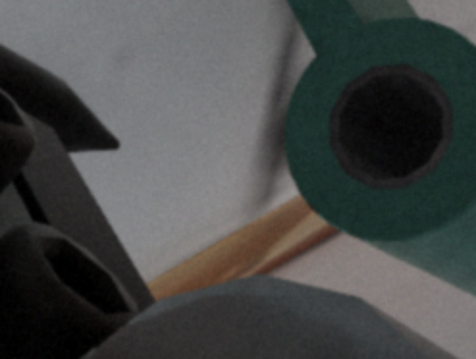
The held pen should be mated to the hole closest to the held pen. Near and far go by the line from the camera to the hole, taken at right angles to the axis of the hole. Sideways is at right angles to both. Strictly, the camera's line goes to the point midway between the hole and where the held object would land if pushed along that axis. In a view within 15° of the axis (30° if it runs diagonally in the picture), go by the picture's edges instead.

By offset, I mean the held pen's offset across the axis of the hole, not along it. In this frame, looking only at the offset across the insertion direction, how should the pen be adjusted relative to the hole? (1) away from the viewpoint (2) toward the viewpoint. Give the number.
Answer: 2

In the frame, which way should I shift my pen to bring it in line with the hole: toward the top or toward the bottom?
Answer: top
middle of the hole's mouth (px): [389, 125]
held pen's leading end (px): [115, 145]
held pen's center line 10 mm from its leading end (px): [59, 122]
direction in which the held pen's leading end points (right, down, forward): [0.53, 0.27, 0.80]
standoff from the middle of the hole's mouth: 29.4 mm
